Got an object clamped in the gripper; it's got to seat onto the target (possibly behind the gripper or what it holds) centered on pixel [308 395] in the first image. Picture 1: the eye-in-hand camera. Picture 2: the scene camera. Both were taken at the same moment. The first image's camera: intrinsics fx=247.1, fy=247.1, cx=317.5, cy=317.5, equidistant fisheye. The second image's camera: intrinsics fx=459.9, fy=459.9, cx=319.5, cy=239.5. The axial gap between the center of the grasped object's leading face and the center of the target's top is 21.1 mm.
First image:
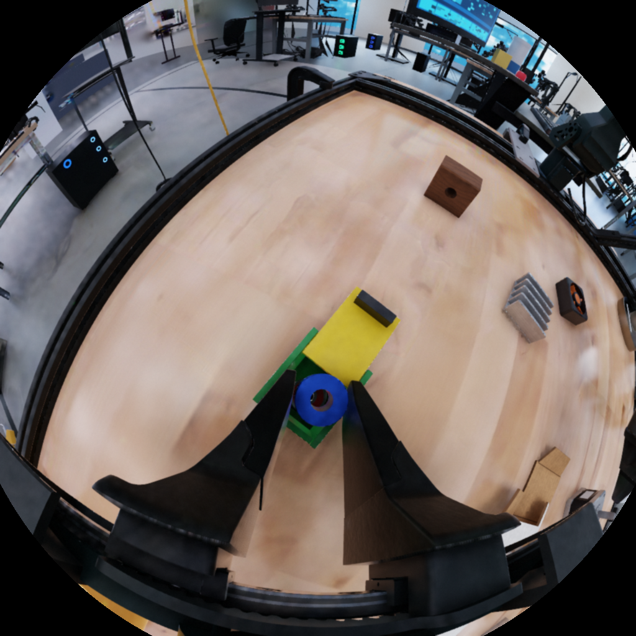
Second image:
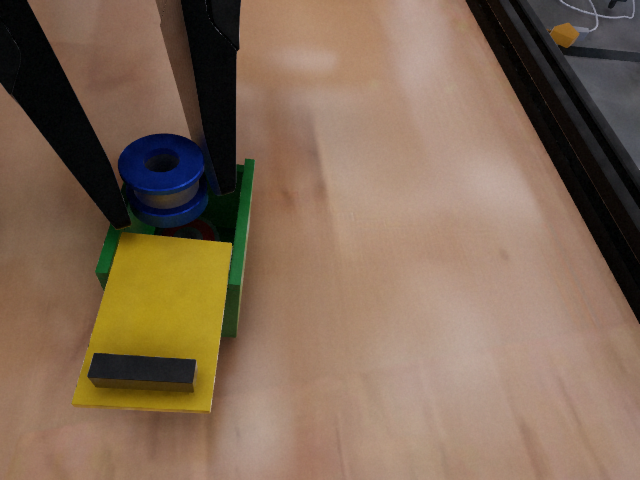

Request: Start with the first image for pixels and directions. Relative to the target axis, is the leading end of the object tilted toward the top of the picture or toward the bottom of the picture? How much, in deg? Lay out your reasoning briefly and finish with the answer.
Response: Leading end at (318, 397)
10 mm back along its center line: (320, 399)
If it were straight, that would be at (320, 397)
The difference has a component of 2.3 px toward the bottom of the picture
At about 2.58 px/mm, that's 2.3 / 2.58 = 0.9 mm
Its rear end leans asin(0.9 / 10) = 5° that way, so its leading end points toward the top of the picture
So: Up, 5 deg
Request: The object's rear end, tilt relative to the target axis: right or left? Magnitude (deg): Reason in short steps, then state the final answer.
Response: Leading end at (318, 397)
10 mm back along its center line: (320, 399)
If it were straight, that would be at (320, 397)
The difference has a component of 0.1 px right
At about 2.61 px/mm, that's 0.1 / 2.61 = 0.0 mm
Its rear end leans asin(0.0 / 10) = 0° that way
So: 0 deg
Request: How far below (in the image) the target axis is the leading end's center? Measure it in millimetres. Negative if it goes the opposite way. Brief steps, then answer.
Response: Leading end at (318, 397), target at (308, 395)
Gap along the axis ≈ 21.1 mm
Pushed straight on, it lands at (314, 397)
Its miss has a component of 1.6 px toward the bottom of the picture
Scale that way ≈ 1.95 px/mm
Offset = 1.6 / 1.95 = 0.8 mm
So: 0.8
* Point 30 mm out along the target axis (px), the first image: (311, 395)
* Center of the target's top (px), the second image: (187, 239)
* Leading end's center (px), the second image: (169, 199)
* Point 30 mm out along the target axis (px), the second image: (180, 174)
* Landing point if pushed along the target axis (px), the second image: (176, 242)
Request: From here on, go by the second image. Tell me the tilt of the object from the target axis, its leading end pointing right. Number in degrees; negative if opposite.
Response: 2
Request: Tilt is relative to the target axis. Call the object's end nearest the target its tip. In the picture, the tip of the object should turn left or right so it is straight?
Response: left
